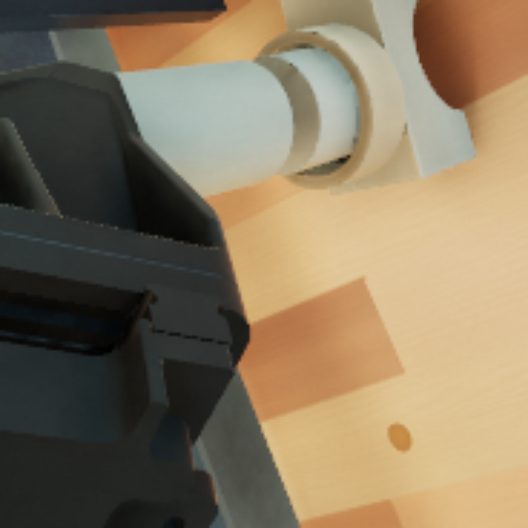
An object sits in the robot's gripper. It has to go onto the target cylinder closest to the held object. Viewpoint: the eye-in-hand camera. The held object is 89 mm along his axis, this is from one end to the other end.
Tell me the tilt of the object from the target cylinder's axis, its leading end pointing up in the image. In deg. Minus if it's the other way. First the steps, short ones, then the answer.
Leading end at (245, 121)
20 mm back along its center line: (186, 132)
If it were straight, that would be at (186, 137)
The difference has a component of 4.5 px up in the image
At about 4.63 px/mm, that's 4.5 / 4.63 = 1.0 mm
Its back end leans asin(1.0 / 20) = 3° that way, so its leading end points down in the image
Answer: -3
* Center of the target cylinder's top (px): (272, 115)
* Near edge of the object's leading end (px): (292, 109)
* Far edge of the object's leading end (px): (202, 132)
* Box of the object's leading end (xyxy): [200, 60, 293, 183]
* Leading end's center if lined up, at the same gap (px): (247, 122)
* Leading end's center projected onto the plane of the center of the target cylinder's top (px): (270, 115)
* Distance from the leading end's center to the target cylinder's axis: 0.6 mm
